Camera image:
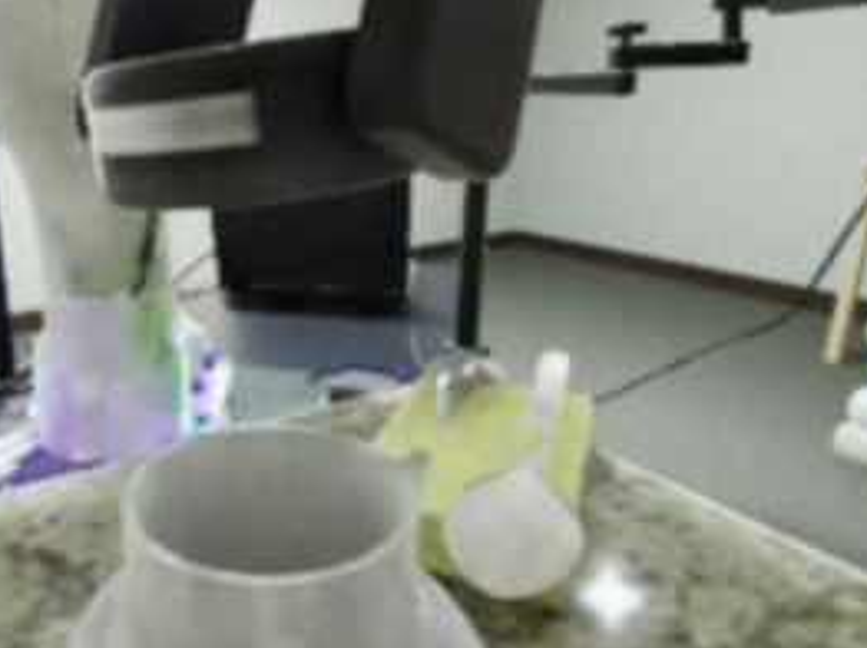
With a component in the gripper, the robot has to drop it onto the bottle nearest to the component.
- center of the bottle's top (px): (267, 489)

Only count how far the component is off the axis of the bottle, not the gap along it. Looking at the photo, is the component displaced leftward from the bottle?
No

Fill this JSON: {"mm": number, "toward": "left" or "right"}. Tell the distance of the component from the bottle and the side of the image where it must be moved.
{"mm": 0.9, "toward": "left"}
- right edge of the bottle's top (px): (417, 488)
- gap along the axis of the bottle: 31.3 mm
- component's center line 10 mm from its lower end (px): (259, 87)
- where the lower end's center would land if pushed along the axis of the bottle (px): (273, 412)

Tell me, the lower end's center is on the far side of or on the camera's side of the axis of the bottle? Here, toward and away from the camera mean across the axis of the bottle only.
far side
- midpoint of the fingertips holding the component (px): (252, 158)

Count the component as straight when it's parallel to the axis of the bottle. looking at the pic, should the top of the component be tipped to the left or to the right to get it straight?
right

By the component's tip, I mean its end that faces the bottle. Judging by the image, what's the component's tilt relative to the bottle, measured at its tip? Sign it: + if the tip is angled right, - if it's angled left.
5.7°
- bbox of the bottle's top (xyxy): [120, 423, 420, 584]
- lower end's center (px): (269, 173)

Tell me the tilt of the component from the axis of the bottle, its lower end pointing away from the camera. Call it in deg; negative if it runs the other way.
1.1
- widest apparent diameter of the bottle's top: 300 px
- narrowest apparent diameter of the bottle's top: 160 px
